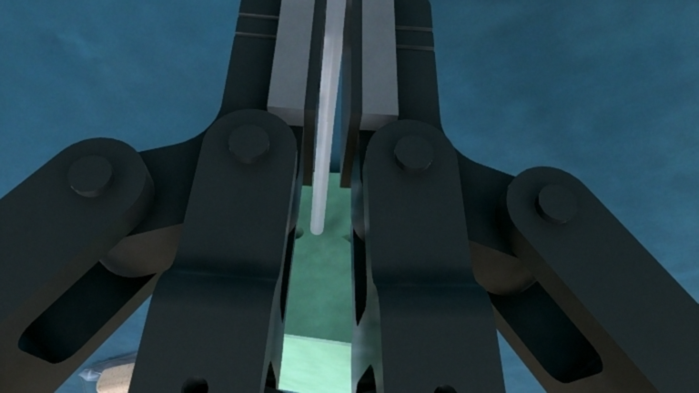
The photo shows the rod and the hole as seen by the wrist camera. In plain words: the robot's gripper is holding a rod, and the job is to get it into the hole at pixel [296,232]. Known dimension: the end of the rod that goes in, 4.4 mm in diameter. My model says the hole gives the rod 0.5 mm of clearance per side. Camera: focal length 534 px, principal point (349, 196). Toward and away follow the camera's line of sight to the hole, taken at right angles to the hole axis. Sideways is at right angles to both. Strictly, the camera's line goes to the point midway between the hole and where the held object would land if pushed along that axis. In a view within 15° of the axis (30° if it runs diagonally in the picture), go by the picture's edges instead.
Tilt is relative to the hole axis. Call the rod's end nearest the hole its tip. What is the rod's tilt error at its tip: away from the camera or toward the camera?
The tip is off by 13° away from the camera.

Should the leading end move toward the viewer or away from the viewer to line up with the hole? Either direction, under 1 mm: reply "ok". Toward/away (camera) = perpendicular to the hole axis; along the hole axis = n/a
away

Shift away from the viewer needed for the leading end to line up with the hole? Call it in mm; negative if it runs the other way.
5.2

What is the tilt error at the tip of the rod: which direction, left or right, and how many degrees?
Left, 11°

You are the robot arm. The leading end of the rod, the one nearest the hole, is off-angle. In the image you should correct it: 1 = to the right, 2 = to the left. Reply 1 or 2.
1

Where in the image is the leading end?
(316, 230)

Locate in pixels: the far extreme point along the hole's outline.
(294, 227)

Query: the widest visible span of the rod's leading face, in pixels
13

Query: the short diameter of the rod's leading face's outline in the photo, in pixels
11

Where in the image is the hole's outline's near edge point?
(298, 238)

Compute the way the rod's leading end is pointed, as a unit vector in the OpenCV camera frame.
[-0.09, 0.53, 0.84]

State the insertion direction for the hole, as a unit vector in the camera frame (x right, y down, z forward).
[0.17, 0.63, 0.75]

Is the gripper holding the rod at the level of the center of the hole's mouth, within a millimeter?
no

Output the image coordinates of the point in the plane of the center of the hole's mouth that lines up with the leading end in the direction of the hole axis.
(319, 236)

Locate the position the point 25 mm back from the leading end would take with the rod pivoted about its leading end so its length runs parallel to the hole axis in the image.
(298, 181)
